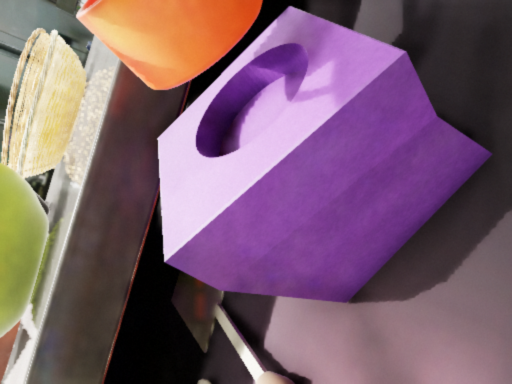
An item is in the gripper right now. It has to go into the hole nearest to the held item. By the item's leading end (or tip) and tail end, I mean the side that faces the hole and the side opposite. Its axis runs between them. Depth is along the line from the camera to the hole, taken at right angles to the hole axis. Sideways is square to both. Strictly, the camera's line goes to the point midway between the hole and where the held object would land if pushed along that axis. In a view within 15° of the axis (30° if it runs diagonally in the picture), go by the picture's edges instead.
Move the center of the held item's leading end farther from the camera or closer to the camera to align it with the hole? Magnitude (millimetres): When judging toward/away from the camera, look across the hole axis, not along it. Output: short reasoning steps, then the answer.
Leading end at (204, 41), hole at (246, 98)
Gap along the axis ≈ 24.4 mm
Pushed straight in, it lands at (244, 85)
Its miss has a component of 11.2 px farther from the camera
Scale that way ≈ 0.93 px/mm
Offset = 11.2 / 0.93 = 12.0 mm
Answer: 12.0 mm closer
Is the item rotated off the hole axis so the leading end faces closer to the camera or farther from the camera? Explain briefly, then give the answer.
Leading end at (204, 41)
10 mm back along its center line: (188, 19)
If it were straight, that would be at (185, 21)
The difference has a component of 0.3 px closer to the camera
At about 0.47 px/mm, that's 0.3 / 0.47 = 0.6 mm
Its tail end leans asin(0.6 / 10) = 3° that way, so its leading end points farther from the camera
Answer: farther
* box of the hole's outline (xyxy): [195, 43, 308, 157]
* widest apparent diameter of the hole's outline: 149 px
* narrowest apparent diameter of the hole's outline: 61 px
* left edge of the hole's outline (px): (196, 148)
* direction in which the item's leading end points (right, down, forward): [0.52, 0.56, 0.64]
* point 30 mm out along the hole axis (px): (193, 41)
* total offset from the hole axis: 12.5 mm
